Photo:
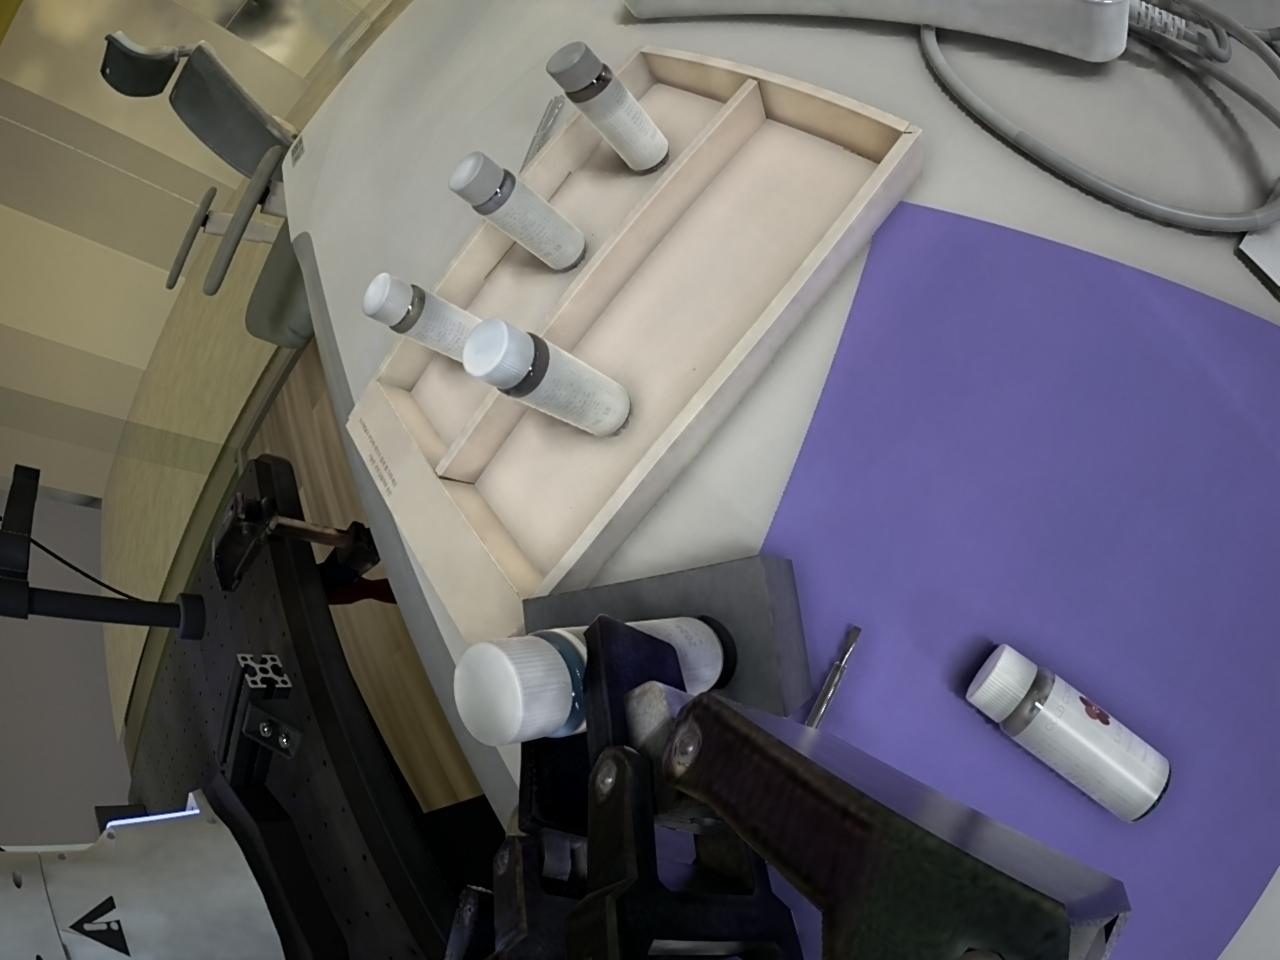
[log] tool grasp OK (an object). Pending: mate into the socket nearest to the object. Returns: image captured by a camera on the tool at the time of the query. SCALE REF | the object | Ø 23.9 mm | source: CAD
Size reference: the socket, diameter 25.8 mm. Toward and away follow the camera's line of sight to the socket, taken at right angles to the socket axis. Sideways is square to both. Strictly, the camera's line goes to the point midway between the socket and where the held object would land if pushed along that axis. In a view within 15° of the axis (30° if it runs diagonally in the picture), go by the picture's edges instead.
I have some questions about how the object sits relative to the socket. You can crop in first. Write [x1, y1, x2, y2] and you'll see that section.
[390, 420, 780, 810]
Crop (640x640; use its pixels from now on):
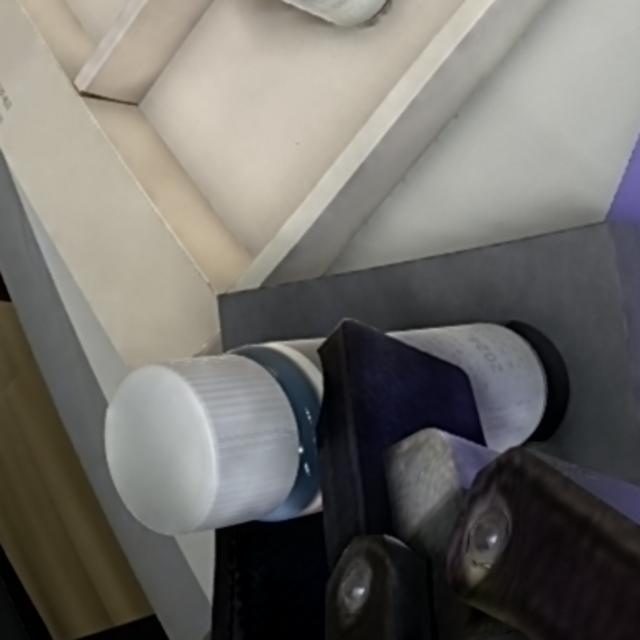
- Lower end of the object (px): (493, 387)
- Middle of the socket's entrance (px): (504, 387)
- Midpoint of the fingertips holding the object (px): (334, 413)
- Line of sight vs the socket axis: 24°
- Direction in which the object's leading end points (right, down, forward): [0.57, 0.15, 0.80]
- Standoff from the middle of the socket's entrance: 5 mm
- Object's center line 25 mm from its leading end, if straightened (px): (428, 403)
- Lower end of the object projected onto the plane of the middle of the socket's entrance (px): (503, 384)

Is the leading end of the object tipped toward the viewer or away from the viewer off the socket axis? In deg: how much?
6° toward

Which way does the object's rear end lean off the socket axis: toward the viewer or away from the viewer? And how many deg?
6° away
